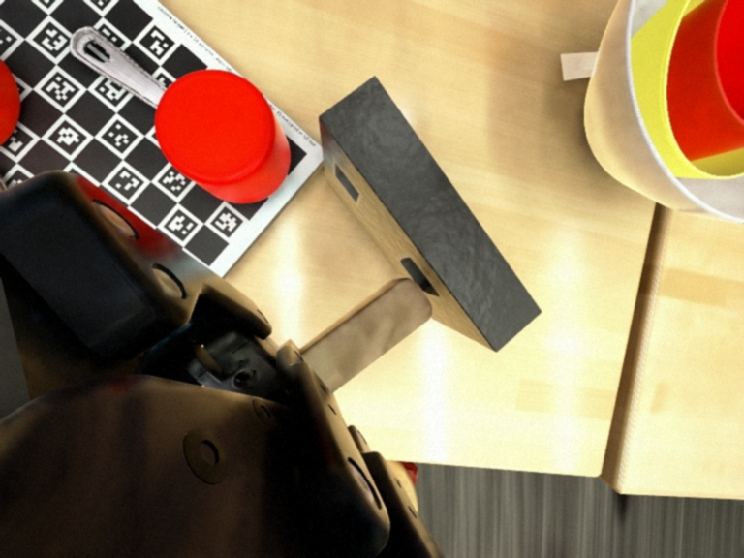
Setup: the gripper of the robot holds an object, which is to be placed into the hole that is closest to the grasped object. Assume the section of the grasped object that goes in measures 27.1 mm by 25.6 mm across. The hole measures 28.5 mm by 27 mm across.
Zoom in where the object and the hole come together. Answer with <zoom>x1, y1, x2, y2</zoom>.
<zoom>290, 220, 490, 420</zoom>
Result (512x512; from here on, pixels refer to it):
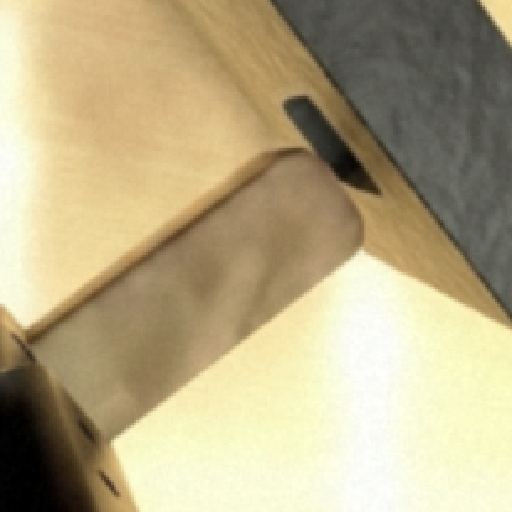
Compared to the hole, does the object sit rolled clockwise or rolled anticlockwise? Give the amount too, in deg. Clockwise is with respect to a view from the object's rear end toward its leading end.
2.4 degrees clockwise
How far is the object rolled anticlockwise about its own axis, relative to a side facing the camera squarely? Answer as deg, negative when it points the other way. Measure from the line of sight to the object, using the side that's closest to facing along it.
-17.6
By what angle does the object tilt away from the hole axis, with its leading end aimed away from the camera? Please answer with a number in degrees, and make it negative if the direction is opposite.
+13.5
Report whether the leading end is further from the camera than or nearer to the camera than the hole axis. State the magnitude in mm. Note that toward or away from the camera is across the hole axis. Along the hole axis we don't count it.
Hard to tell from this view: probably between 8 mm nearer and 3 mm further. I'd look again from closer, or from another side.
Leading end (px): (316, 185)
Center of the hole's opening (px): (326, 145)
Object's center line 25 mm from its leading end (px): (228, 258)
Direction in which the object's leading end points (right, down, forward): [0.76, -0.57, 0.31]
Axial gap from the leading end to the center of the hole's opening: 9 mm
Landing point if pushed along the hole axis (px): (347, 159)
